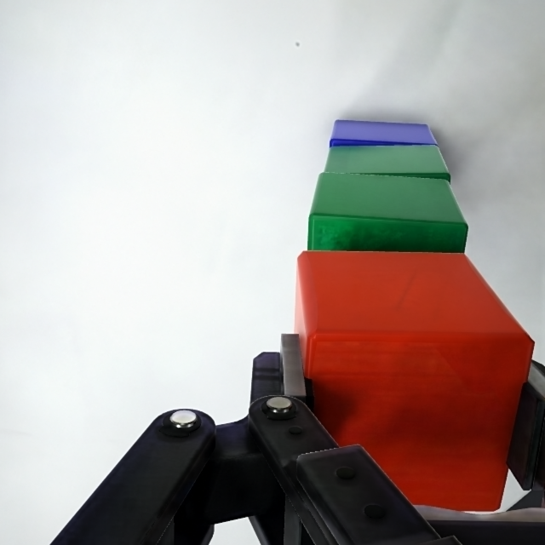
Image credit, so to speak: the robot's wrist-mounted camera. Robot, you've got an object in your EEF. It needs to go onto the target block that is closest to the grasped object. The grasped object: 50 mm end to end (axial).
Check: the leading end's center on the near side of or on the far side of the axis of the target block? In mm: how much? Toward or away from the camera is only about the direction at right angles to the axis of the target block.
3.8 mm to the far side

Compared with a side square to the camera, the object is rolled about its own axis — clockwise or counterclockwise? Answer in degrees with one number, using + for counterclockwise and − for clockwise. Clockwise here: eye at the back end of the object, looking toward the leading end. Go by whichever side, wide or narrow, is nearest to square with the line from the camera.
-22
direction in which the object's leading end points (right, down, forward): [-0.01, -0.39, 0.92]
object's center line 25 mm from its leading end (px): x=391, y=370
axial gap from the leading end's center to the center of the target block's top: 16.1 mm

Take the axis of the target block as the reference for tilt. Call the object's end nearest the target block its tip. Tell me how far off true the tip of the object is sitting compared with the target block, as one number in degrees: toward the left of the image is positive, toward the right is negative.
8°

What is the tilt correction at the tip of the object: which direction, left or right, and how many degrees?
Right, 8°
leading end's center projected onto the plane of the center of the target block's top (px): x=374, y=302

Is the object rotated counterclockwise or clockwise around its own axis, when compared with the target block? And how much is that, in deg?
0°

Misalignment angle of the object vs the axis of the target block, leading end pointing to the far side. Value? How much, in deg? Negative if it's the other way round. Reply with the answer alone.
1
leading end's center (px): x=375, y=326
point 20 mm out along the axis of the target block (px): x=382, y=321
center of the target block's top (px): x=381, y=291
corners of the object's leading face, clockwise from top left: x=297, y=248, x=469, y=251, x=446, y=395, x=291, y=393
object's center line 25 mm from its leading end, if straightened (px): x=377, y=371
